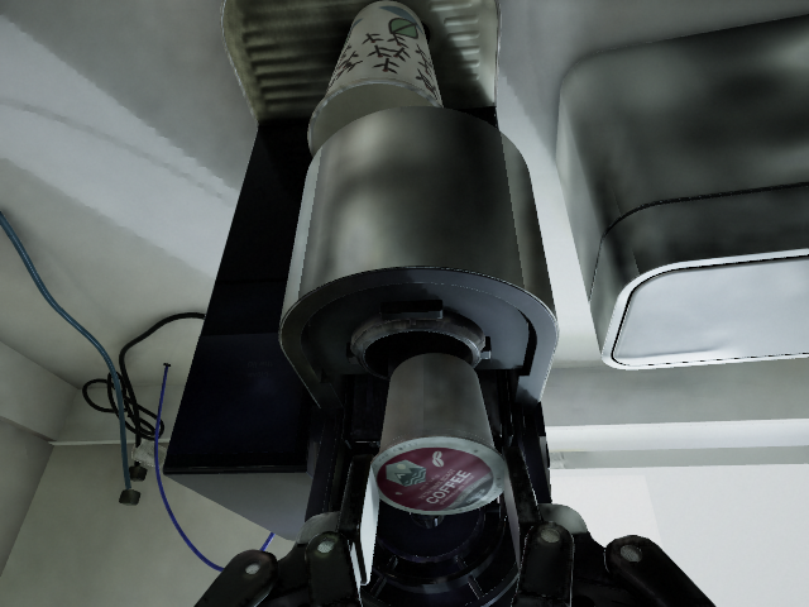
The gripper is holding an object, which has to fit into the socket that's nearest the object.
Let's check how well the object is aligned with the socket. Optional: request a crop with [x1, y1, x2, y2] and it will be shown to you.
[340, 270, 620, 550]
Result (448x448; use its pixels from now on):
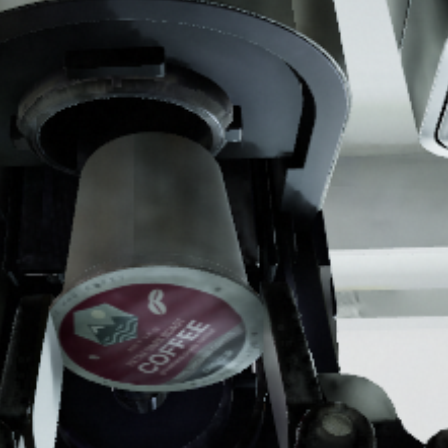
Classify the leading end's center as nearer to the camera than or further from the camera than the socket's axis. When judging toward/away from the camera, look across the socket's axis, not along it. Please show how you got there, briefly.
Leading end at (150, 180), socket at (125, 141)
Gap along the axis ≈ 9.7 mm
Pushed straight in, it lands at (149, 147)
Its miss has a component of 6.1 px further from the camera
Scale that way ≈ 1.72 px/mm
Offset = 6.1 / 1.72 = 3.5 mm
Answer: Further
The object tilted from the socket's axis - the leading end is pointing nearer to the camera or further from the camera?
Further
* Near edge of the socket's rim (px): (123, 97)
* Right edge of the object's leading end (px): (221, 179)
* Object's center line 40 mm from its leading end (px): (156, 315)
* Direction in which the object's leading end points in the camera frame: [0.01, -0.63, 0.78]
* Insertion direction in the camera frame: [0.01, -0.83, 0.56]
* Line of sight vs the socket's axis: 63°
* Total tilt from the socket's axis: 17°
